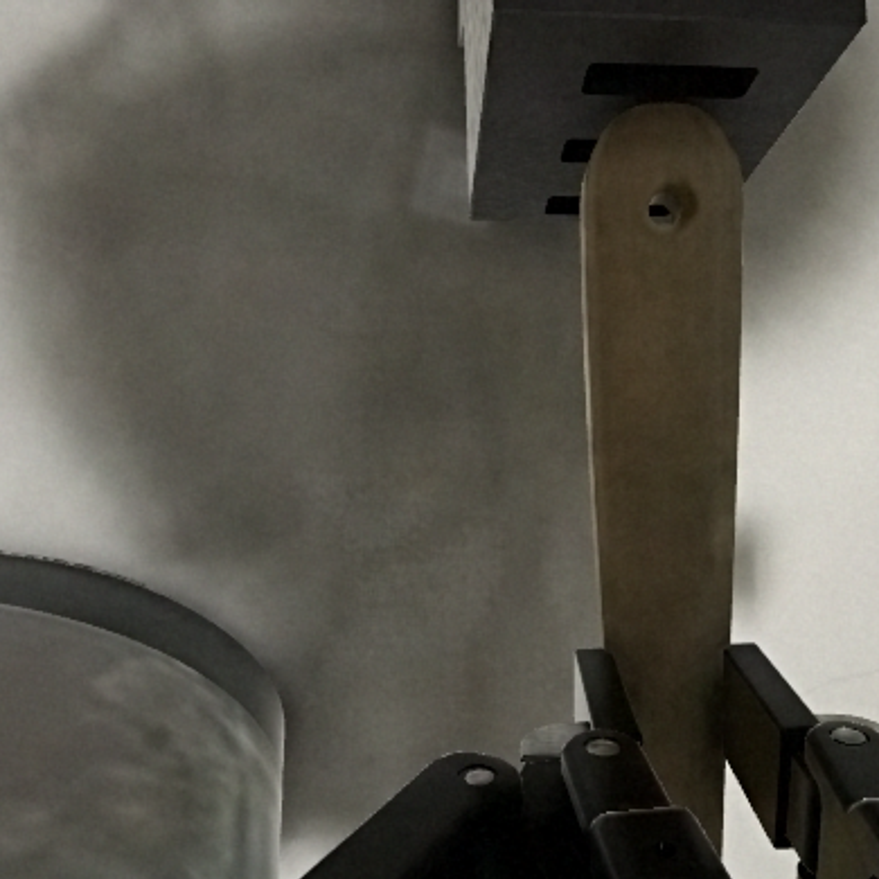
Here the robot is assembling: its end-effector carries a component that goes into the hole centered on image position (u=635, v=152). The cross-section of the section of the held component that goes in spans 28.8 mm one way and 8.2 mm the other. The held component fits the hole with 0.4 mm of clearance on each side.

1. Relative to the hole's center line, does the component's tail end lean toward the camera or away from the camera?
Away
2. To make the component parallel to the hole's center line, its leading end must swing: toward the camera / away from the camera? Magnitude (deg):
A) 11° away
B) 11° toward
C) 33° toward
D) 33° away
A
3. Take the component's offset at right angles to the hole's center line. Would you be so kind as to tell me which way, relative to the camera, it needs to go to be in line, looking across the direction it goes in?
Away from the camera
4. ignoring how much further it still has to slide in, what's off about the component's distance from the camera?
it's too close
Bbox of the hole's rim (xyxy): [559, 138, 715, 165]
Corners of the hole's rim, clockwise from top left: [566, 138], [715, 142], [700, 165], [559, 162]
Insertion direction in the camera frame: [-0.03, -1.00, 0.07]
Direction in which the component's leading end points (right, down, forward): [-0.03, -0.99, -0.12]
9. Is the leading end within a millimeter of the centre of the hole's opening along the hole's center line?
Yes
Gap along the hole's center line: 1 mm
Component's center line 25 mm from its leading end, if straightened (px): [665, 243]
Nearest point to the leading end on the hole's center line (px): [636, 156]
